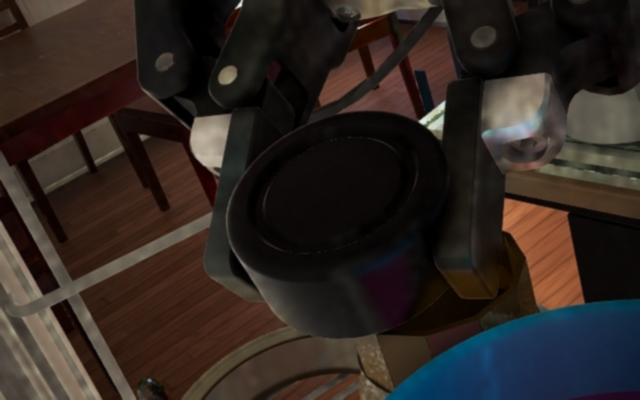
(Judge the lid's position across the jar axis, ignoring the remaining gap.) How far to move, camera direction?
6 mm toward the camera.
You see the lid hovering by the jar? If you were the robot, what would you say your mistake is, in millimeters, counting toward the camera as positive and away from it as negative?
-6 mm
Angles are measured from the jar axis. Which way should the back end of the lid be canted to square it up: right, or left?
It should be canted right.
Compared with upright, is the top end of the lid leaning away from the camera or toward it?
toward
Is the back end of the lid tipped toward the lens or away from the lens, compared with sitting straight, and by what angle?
Toward the lens, 13.6°
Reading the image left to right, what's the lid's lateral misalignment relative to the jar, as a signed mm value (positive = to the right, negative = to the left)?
-12 mm
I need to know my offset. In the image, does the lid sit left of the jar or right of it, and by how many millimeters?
Left of it, 12 mm
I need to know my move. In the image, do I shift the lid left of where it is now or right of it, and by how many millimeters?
Right of it, 12 mm
